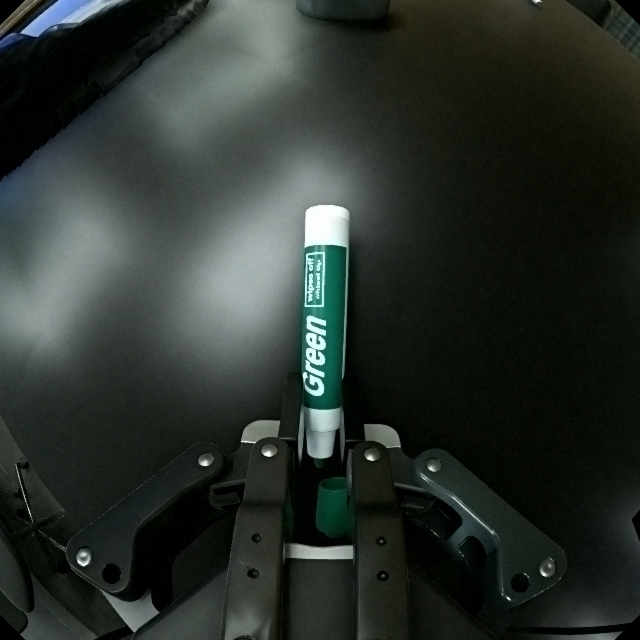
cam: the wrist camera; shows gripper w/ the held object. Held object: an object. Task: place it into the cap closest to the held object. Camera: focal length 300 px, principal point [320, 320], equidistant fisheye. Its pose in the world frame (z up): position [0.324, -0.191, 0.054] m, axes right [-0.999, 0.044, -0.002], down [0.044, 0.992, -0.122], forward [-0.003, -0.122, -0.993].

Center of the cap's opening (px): [337, 483]
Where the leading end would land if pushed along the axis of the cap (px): [320, 480]
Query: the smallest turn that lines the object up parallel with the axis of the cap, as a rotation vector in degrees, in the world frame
[8, 0, 4]
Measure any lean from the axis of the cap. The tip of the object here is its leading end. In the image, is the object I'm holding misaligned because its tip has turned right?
No
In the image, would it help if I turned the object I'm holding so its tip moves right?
Yes
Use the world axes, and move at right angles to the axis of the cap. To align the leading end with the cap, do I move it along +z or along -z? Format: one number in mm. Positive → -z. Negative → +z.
-3.8
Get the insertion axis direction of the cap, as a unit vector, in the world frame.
[0.00, 1.00, 0.00]
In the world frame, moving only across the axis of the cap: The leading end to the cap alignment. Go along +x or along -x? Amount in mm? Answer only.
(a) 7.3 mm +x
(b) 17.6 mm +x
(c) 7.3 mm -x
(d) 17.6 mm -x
c
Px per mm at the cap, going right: 2.3
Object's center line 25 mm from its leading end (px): [321, 416]
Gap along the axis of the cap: 7.0 mm
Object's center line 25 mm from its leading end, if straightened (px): [317, 414]
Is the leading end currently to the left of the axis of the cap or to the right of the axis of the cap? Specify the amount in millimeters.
7.4 mm left
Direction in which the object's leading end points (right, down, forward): [-0.03, 1.00, 0.01]
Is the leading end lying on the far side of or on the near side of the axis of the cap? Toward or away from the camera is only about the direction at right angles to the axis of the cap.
Far side
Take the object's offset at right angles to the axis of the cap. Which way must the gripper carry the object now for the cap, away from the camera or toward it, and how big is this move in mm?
Toward the camera, 3.7 mm.
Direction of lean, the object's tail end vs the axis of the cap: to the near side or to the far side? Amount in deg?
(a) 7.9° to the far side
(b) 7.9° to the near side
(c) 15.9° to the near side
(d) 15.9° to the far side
b
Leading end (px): [319, 467]
